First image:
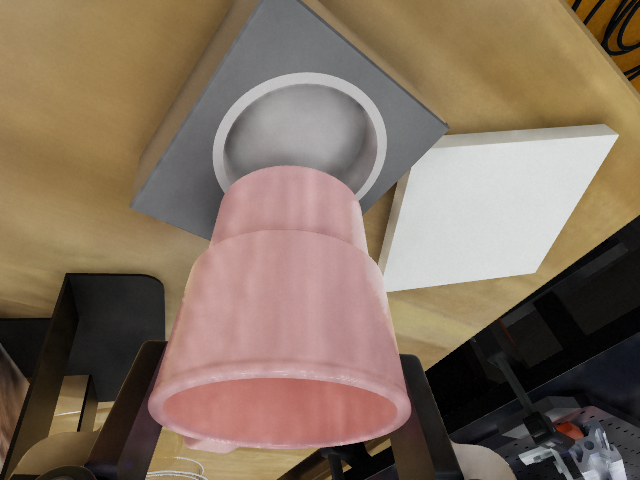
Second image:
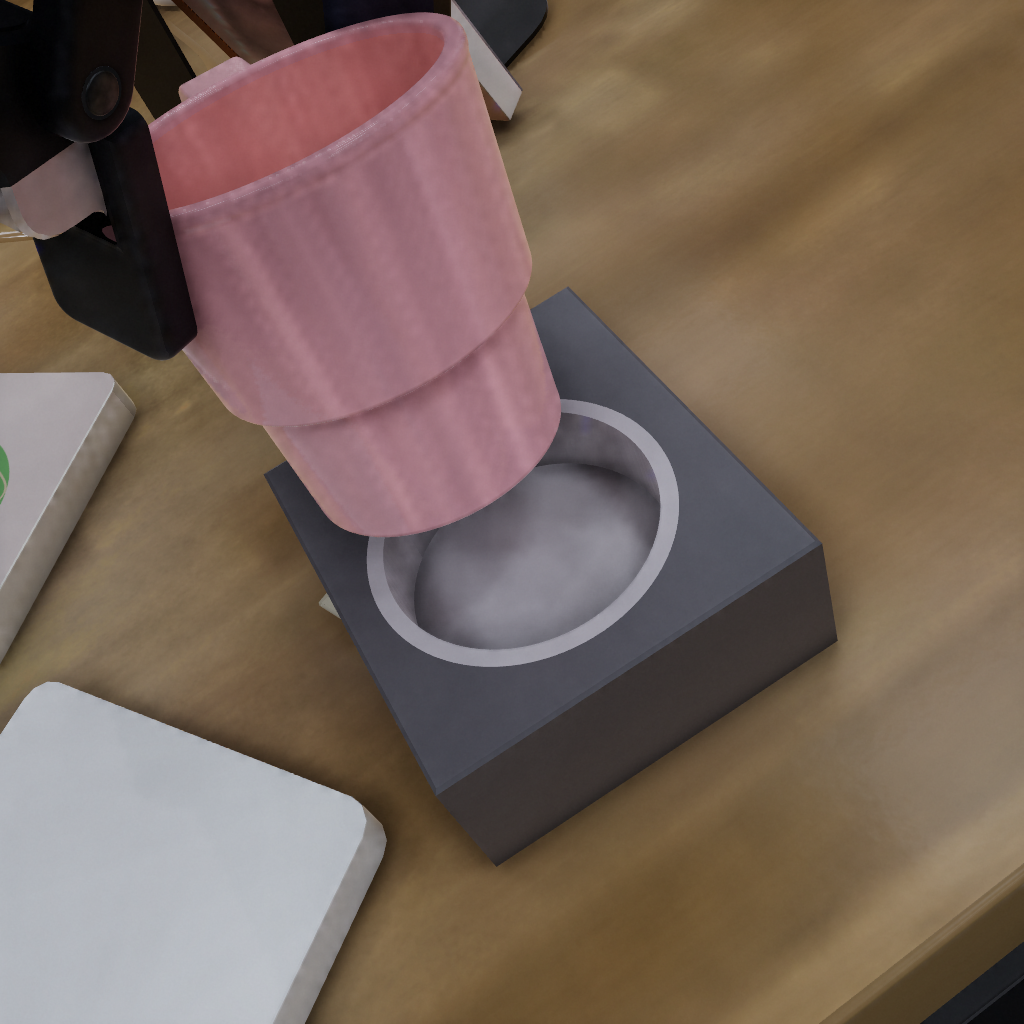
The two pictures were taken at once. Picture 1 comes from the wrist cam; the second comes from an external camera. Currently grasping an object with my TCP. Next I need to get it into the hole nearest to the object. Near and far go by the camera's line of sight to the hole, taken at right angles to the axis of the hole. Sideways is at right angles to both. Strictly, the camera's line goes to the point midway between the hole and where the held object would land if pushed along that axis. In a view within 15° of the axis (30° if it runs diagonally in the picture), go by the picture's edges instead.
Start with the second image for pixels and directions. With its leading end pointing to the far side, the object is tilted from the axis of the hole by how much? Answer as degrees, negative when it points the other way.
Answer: -13
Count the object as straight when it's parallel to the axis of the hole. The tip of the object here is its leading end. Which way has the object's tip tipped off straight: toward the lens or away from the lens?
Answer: Toward the lens, by 13°.
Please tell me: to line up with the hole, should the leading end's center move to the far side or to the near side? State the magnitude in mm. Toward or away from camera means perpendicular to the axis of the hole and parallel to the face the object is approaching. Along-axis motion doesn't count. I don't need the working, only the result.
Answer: 14 mm to the near side
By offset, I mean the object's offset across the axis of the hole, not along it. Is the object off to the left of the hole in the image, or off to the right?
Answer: It's off to the left.
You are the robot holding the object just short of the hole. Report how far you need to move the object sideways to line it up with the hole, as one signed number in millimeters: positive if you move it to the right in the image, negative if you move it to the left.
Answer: +6 mm
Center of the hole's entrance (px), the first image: (302, 159)
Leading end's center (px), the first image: (291, 216)
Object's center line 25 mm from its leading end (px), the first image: (288, 278)
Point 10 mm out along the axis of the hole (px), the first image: (307, 176)
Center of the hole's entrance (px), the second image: (517, 522)
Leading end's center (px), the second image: (439, 449)
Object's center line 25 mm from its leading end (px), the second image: (382, 336)
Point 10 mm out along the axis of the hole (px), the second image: (501, 489)
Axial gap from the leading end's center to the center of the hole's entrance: 11 mm
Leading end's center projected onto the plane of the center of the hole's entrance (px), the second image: (459, 486)
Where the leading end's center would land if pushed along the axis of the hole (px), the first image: (287, 196)
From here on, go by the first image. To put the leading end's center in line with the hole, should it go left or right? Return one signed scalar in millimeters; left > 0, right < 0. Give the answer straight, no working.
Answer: -8
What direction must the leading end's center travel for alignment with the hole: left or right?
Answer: Right
